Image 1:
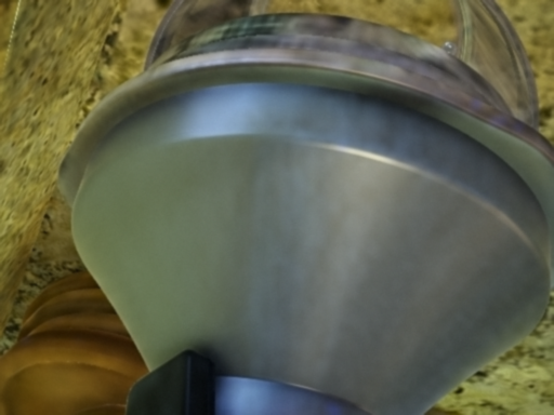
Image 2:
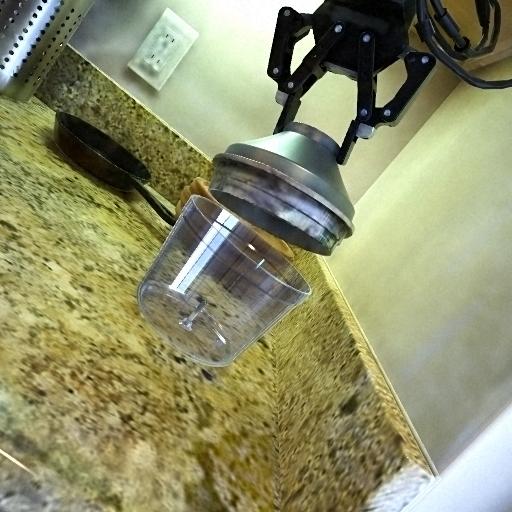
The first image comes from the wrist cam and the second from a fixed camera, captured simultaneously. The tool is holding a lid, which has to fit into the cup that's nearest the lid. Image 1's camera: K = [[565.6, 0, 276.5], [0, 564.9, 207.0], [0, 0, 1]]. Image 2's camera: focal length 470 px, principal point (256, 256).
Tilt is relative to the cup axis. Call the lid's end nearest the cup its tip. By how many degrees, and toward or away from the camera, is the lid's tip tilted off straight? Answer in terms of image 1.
17.7 degrees, toward the camera.

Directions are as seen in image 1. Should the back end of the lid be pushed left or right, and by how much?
Left, 4.6°

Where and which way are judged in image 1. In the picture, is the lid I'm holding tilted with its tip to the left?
Yes

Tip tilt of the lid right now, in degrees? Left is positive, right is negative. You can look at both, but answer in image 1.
+4.6°
